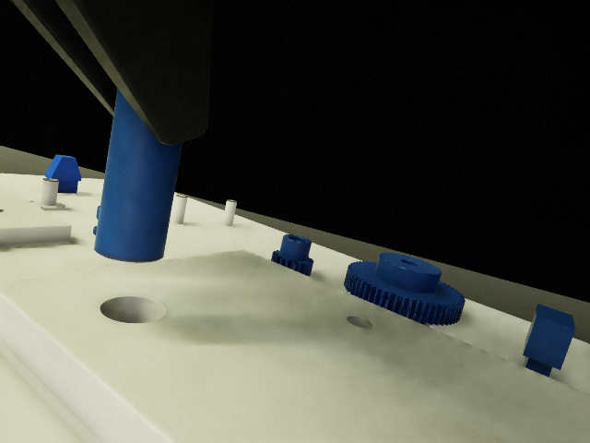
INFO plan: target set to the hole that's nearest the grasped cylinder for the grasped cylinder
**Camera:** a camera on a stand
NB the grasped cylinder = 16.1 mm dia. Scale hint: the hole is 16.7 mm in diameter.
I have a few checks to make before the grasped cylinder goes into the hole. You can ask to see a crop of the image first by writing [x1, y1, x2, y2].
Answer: [0, 80, 300, 380]
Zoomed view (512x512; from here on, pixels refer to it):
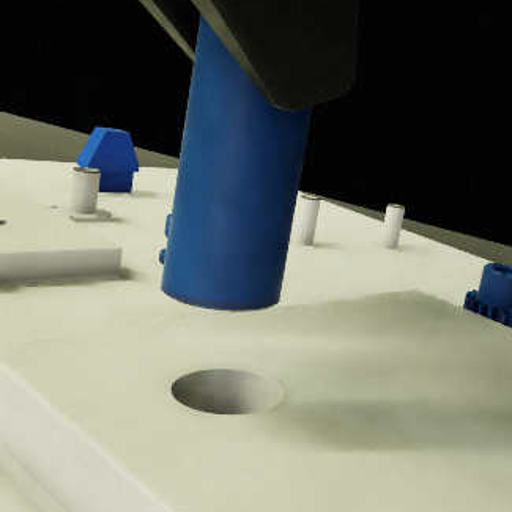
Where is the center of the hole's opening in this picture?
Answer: (228,389)
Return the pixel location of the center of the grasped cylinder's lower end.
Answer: (221,296)
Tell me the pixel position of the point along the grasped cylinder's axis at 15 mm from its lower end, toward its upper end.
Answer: (237,194)
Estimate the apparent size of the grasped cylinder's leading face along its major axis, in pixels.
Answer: 120
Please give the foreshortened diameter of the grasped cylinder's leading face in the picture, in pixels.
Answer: 29
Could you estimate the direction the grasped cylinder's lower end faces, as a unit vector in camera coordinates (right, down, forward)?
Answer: [-0.20, 0.97, 0.12]
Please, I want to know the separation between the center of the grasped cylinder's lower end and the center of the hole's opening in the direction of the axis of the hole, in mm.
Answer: 18.7
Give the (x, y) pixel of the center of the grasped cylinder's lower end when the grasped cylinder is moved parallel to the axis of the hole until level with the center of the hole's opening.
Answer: (204,414)
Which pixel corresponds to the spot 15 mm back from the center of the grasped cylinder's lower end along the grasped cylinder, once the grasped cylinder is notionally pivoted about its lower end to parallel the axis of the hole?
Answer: (236,195)
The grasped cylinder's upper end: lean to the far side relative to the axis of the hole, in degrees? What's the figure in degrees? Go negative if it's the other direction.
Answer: 3.5
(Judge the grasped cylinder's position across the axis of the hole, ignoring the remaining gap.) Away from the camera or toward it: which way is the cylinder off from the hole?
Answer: toward
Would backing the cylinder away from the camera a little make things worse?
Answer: No
